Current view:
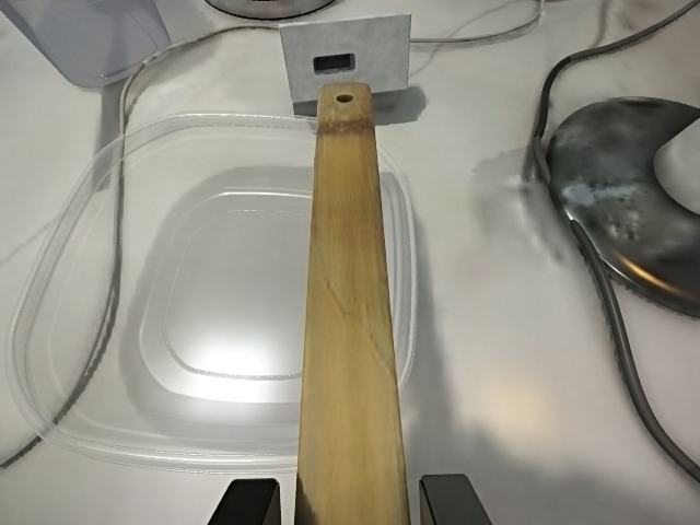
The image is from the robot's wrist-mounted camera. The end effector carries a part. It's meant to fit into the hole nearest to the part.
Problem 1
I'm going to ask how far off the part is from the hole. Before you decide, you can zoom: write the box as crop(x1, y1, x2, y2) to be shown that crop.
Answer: crop(250, 10, 440, 200)
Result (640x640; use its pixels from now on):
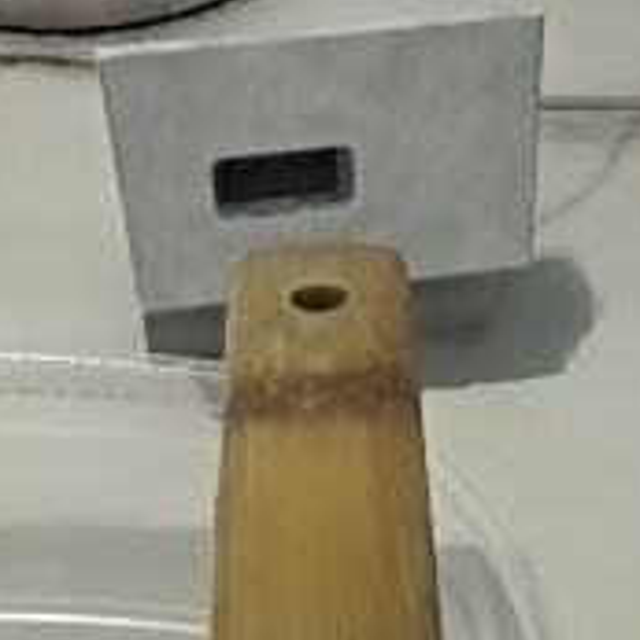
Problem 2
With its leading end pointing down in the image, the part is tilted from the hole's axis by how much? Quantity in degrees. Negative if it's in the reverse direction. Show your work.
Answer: Leading end at [318, 265]
50 mm back along its center line: [321, 456]
If it were straight, that would be at [395, 364]
The difference has a component of 93.1 px down in the image
At about 9.01 px/mm, that's 93.1 / 9.01 = 10.3 mm
Its tail end leans asin(10.3 / 50) = 12° that way, so its leading end points up in the image
=> -12
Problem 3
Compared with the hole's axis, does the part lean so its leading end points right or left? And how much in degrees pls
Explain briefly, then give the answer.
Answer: Leading end at [318, 265]
50 mm back along its center line: [321, 456]
If it were straight, that would be at [395, 364]
The difference has a component of 70.2 px left
At about 8.57 px/mm, that's 70.2 / 8.57 = 8.2 mm
Its tail end leans asin(8.2 / 50) = 9° that way, so its leading end points right
=> 9° right
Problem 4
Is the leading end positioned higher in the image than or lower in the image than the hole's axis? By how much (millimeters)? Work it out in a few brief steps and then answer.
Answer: Leading end at [318, 265], hole at [284, 183]
Gap along the axis ≈ 57.4 mm
Pushed straight in, it lands at [266, 198]
Its miss has a component of 14.0 px down in the image
Scale that way ≈ 6.23 px/mm
Offset = 14.0 / 6.23 = 2.2 mm
=> 2.2 mm lower
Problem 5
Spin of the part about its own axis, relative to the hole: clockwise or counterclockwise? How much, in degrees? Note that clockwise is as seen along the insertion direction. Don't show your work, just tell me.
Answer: 1° clockwise
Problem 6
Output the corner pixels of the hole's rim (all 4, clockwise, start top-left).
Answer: [210, 160], [352, 144], [355, 206], [217, 222]
